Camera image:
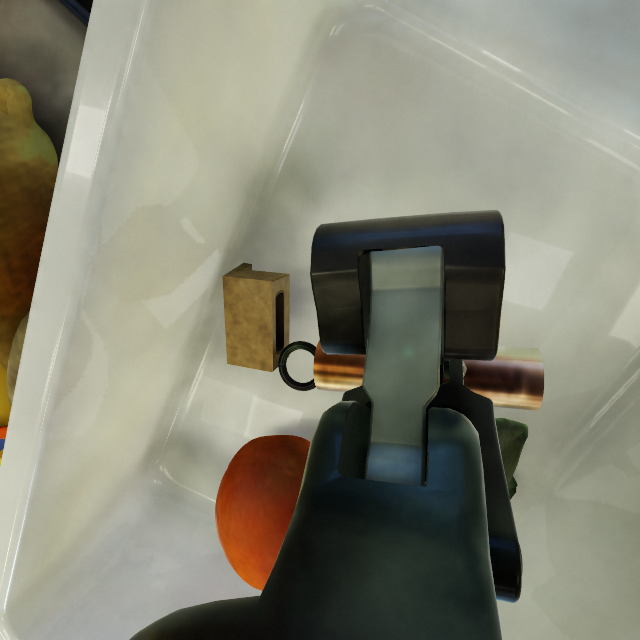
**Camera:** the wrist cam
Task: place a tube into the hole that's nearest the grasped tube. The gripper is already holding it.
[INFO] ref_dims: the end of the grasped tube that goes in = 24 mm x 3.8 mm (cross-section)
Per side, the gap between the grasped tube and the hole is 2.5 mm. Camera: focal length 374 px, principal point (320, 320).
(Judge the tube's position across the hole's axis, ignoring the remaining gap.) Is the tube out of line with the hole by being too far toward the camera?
No
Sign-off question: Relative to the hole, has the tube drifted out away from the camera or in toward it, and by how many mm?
Out away from the camera, 4.4 mm
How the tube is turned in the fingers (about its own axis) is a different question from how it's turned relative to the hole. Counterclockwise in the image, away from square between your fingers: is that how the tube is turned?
No
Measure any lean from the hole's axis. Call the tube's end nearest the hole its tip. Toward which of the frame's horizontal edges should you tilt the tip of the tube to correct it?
Toward the top edge
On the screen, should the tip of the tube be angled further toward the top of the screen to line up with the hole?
Yes
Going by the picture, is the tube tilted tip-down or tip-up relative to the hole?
tip-down
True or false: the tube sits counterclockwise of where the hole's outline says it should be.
False.
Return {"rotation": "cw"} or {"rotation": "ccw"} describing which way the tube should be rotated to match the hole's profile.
{"rotation": "ccw"}
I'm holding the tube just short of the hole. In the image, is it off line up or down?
down
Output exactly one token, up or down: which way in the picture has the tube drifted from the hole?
down
